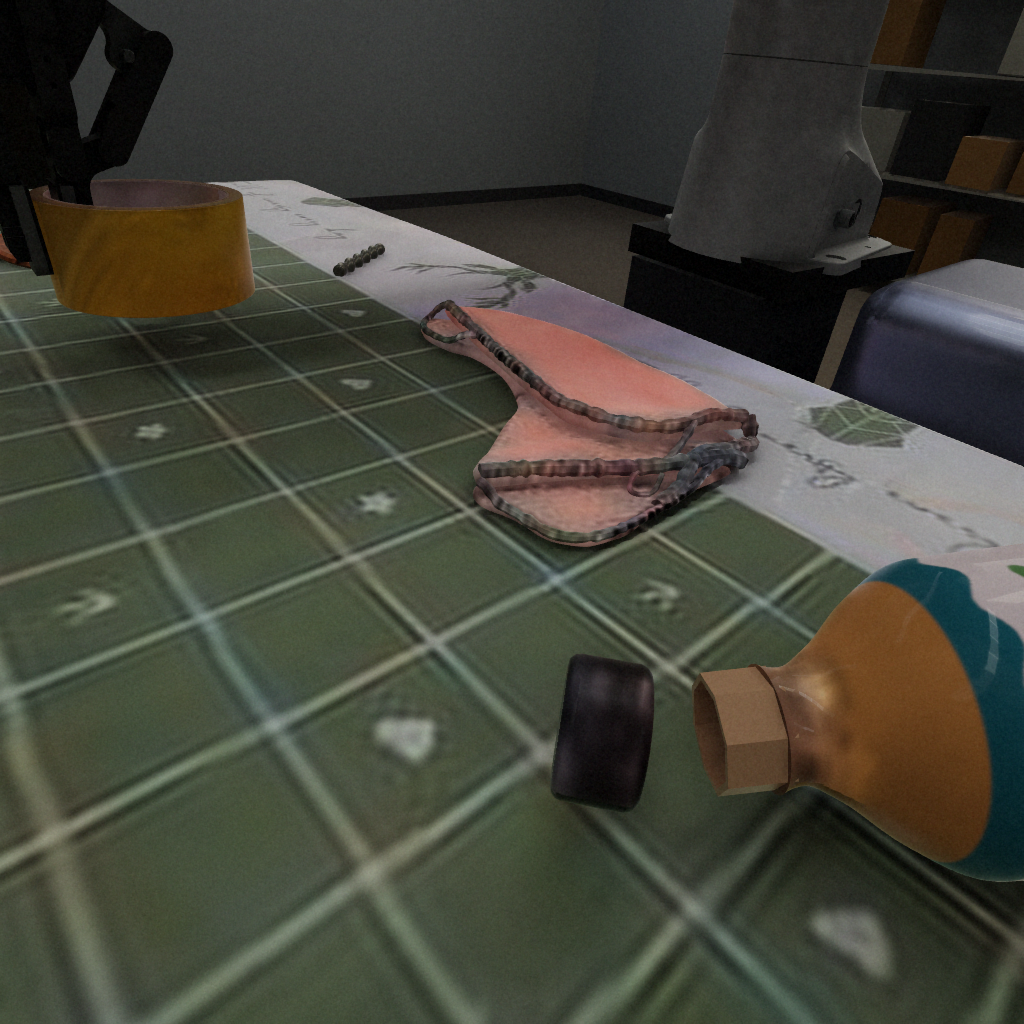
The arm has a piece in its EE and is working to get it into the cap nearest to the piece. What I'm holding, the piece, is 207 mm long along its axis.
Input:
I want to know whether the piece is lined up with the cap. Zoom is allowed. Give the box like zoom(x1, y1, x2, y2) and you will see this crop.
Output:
zoom(464, 464, 1024, 1024)
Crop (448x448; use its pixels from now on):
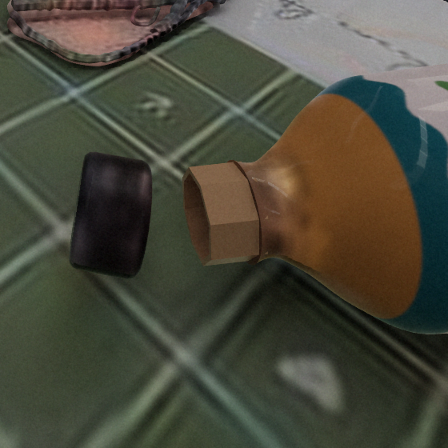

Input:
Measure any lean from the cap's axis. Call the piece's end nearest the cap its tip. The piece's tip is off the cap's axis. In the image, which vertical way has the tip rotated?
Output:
Down

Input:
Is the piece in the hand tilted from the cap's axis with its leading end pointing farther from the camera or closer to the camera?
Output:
Closer

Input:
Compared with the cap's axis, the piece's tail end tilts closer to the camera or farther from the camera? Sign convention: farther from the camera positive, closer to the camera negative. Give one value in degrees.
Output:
1.6

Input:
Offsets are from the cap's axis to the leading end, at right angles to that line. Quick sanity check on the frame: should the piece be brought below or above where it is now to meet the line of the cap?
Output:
Below

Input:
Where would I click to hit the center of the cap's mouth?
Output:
x=142, y=218

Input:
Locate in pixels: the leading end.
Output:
x=195, y=215

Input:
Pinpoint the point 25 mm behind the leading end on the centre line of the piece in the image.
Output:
x=291, y=206

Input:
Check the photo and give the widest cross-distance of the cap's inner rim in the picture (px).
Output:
104

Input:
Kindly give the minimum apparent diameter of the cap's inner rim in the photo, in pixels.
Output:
14

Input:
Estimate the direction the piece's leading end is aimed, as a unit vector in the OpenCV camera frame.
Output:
[-0.99, 0.10, 0.00]

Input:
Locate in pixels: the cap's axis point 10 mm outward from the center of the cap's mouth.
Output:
x=180, y=225

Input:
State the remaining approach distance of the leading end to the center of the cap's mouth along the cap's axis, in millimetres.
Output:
13 mm

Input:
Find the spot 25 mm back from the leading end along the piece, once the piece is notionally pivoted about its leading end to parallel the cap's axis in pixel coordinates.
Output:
x=294, y=234

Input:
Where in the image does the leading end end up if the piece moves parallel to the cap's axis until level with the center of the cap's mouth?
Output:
x=144, y=206
